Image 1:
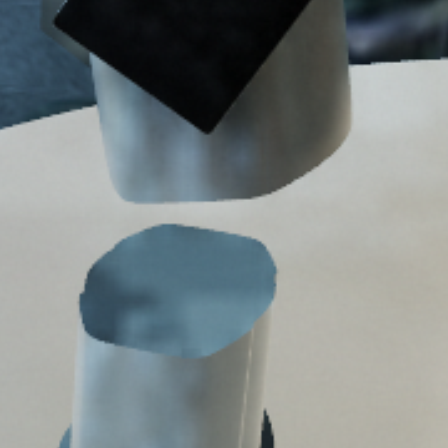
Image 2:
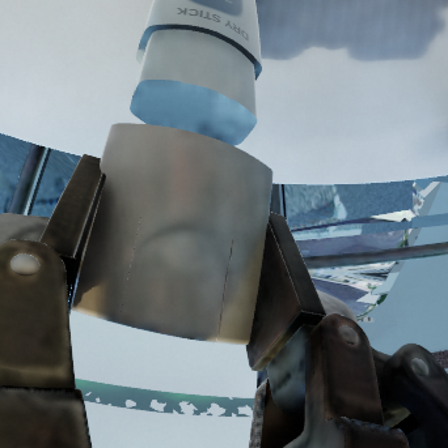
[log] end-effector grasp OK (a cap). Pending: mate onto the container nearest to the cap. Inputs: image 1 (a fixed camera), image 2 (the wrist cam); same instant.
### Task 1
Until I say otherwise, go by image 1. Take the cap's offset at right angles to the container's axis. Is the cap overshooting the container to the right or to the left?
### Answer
right
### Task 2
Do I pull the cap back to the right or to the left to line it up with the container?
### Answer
left
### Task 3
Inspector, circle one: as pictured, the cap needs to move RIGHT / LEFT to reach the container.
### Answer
Left
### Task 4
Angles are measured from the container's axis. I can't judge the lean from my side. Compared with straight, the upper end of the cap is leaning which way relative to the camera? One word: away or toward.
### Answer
away
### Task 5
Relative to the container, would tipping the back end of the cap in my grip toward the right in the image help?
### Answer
Yes
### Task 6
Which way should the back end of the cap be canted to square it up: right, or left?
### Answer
It should be canted right.
